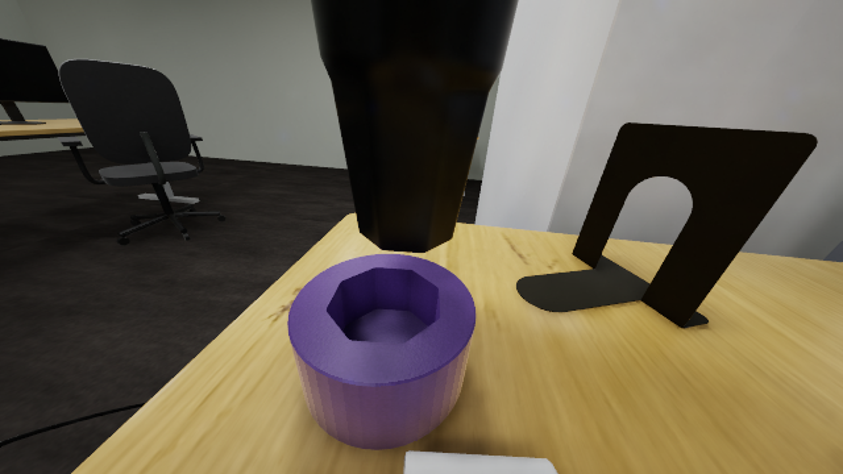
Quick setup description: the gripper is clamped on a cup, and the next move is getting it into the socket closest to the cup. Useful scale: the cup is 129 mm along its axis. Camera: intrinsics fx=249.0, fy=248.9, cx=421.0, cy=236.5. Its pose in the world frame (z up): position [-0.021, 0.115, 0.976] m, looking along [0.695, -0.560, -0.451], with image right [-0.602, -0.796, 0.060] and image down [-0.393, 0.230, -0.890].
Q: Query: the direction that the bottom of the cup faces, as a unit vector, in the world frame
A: [0.08, -0.06, -0.99]
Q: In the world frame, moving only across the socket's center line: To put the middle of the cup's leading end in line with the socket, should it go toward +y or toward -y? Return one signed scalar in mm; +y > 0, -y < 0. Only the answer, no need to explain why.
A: 18.9
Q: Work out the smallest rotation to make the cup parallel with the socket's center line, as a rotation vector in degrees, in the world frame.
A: [3, 5, 0]
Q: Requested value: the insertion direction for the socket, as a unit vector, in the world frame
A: [0.00, 0.00, -1.00]
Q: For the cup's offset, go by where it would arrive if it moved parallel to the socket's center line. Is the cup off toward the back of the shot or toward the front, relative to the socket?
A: Toward the back
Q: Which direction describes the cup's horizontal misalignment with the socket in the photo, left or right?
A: Right
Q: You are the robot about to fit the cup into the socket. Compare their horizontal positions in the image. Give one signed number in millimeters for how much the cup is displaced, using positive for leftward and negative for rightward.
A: -11.0 mm
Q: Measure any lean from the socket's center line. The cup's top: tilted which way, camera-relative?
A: Toward the camera.
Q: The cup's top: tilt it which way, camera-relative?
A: Away from the camera.
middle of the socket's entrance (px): (386, 298)
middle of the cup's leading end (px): (407, 227)
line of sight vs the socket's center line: 49°
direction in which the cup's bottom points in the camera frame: [-0.06, 0.84, 0.54]
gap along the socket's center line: 36.8 mm
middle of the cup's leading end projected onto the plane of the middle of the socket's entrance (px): (405, 279)
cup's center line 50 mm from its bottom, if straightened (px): (410, 132)
